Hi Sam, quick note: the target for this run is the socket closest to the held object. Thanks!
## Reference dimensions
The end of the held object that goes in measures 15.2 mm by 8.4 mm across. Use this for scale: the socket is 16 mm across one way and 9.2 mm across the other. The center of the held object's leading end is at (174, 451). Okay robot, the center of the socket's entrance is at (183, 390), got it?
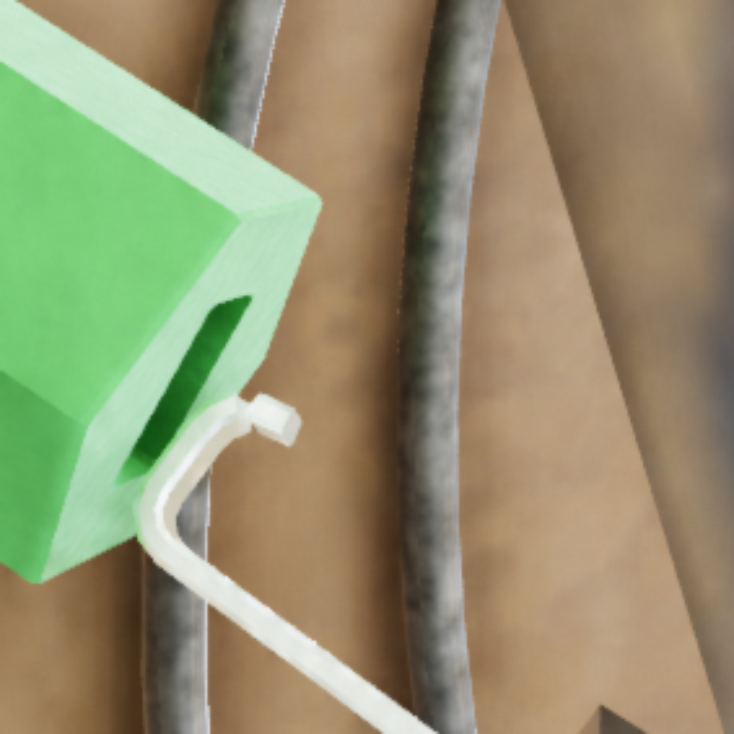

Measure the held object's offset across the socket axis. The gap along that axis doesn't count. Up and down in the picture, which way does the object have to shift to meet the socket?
Up

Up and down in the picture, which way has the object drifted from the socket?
Down

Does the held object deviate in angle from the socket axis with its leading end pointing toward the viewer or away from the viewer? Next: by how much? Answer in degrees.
toward, 3°

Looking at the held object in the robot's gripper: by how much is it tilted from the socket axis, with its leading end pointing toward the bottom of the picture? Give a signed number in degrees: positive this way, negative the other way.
-2

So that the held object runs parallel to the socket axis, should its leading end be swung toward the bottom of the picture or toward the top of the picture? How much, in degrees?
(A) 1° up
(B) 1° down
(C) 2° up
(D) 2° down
D

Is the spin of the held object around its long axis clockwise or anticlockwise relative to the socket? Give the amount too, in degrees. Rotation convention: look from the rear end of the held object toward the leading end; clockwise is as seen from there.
clockwise, 21°

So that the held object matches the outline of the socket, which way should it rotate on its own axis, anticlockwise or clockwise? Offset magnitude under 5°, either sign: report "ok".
anticlockwise

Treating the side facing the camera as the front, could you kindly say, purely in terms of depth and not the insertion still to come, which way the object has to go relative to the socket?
Toward the front

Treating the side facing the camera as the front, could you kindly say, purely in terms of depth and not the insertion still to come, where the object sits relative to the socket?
Behind it

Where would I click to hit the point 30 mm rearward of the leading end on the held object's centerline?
(500, 690)

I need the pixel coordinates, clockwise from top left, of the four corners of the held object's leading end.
(216, 377), (229, 394), (134, 521), (117, 510)

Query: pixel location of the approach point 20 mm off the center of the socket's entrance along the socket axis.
(408, 541)

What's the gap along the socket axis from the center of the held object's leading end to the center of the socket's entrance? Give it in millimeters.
0.9 mm

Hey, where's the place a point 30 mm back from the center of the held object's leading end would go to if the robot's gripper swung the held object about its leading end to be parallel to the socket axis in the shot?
(508, 677)

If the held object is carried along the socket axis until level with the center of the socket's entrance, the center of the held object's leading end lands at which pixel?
(164, 444)
